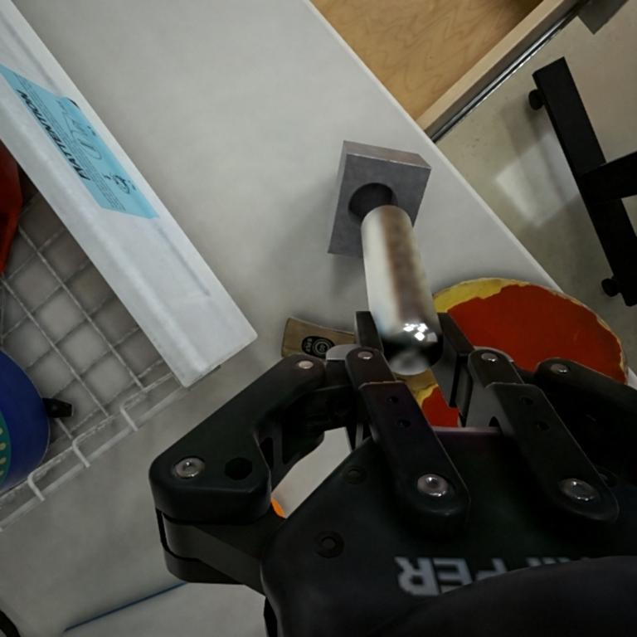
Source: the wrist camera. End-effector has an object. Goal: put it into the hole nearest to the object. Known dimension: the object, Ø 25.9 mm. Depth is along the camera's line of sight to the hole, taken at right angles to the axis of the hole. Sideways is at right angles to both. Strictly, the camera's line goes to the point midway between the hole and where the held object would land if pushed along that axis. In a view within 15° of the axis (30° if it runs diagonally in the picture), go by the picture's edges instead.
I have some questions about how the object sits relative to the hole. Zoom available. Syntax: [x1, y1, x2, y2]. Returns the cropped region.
[280, 130, 490, 340]
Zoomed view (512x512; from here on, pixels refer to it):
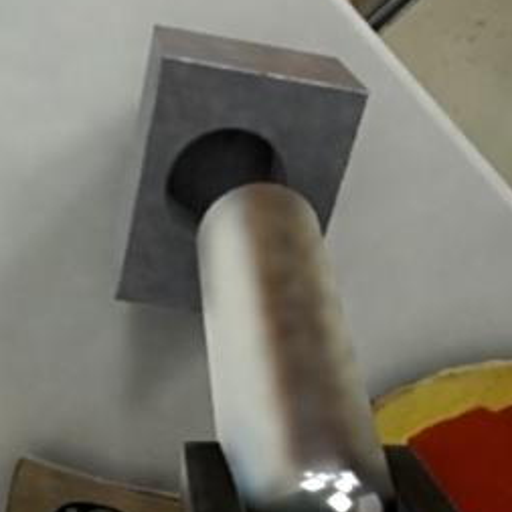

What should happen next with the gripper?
Tilt the object's tail end 4.9 deg right and 9.2 deg closer to the camera, pivoting on its leading end. Shift the object 3.0 mm left and 4.6 mm closer to the camera. Then guide it straight in.

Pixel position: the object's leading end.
(256, 235)

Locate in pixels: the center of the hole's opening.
(226, 190)

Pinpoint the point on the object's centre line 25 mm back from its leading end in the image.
(269, 301)

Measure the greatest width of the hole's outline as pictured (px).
127

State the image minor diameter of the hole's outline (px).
117

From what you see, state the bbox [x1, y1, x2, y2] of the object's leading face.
[196, 180, 317, 285]

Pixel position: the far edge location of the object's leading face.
(274, 282)

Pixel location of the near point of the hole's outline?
(205, 132)

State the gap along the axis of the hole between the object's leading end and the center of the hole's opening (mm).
20.8

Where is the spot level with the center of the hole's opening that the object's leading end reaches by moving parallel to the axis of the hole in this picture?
(244, 203)

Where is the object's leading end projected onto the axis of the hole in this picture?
(236, 221)
